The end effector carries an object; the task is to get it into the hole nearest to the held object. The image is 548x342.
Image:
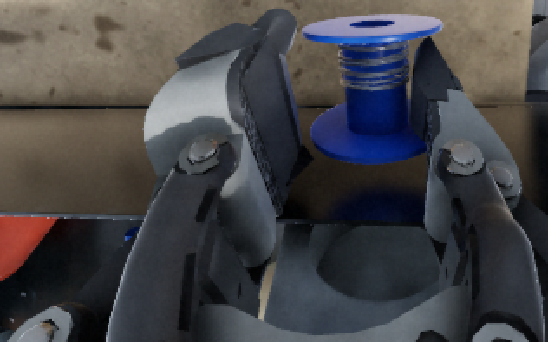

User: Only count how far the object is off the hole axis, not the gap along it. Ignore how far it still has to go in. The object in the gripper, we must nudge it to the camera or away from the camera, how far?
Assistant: To the camera, 9.1 mm.
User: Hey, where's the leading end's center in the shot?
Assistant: (377, 126)
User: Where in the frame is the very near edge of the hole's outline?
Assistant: (386, 301)
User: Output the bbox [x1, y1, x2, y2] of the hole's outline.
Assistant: [309, 185, 456, 301]
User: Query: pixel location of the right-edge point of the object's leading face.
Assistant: (443, 122)
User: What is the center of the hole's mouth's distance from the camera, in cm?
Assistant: 13.6 cm
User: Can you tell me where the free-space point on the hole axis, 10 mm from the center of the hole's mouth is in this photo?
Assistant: (381, 204)
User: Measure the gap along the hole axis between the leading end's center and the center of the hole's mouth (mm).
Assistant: 34.1 mm
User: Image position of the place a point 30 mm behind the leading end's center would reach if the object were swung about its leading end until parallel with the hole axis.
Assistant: (373, 45)
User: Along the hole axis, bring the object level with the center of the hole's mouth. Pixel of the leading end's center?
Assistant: (382, 212)
